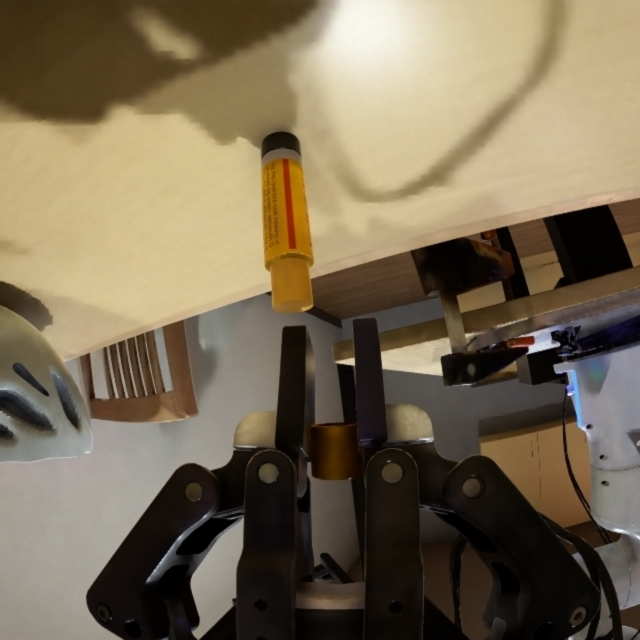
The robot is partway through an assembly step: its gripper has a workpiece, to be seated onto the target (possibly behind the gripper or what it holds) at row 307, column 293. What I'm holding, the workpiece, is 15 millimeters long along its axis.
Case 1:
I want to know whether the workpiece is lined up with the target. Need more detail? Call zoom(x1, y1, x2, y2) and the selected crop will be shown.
zoom(170, 230, 460, 520)
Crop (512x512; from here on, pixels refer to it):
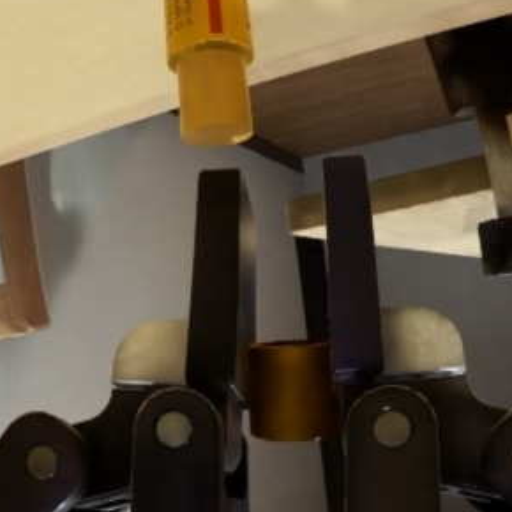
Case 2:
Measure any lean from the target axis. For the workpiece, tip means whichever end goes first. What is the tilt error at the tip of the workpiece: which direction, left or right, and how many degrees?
Right, 4°
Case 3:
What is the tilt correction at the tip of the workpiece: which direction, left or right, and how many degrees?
Left, 4°
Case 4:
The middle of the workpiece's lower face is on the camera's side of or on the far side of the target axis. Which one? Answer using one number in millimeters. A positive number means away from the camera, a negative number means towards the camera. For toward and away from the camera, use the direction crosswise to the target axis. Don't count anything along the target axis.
8
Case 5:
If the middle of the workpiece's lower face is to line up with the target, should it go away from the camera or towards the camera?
Towards
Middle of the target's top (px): (217, 135)
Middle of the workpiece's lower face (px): (292, 342)
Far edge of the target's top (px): (220, 146)
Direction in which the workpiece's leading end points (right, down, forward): [-0.04, -0.97, 0.26]
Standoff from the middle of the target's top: 34 mm
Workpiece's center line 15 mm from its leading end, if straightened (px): (302, 429)
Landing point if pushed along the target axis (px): (268, 144)
